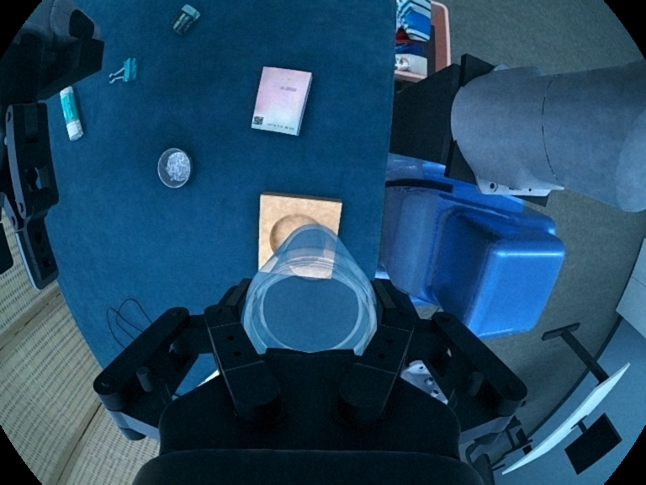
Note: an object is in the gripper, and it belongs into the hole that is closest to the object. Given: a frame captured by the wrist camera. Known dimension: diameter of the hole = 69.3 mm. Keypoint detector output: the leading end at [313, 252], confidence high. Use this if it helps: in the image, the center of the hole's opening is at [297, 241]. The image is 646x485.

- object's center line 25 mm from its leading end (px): [313, 256]
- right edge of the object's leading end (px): [341, 256]
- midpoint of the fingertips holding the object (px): [311, 294]
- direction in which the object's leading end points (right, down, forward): [-0.03, -0.15, 0.99]
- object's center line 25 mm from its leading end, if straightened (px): [312, 262]
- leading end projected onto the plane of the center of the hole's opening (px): [313, 245]
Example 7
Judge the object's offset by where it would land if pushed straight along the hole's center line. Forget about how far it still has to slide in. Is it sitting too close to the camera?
No
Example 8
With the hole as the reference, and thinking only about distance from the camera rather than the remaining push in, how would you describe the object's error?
Further from the camera than the target
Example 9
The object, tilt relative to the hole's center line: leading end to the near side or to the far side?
far side
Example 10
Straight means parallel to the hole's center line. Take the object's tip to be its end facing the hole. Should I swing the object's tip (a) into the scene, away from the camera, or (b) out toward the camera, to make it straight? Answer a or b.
b
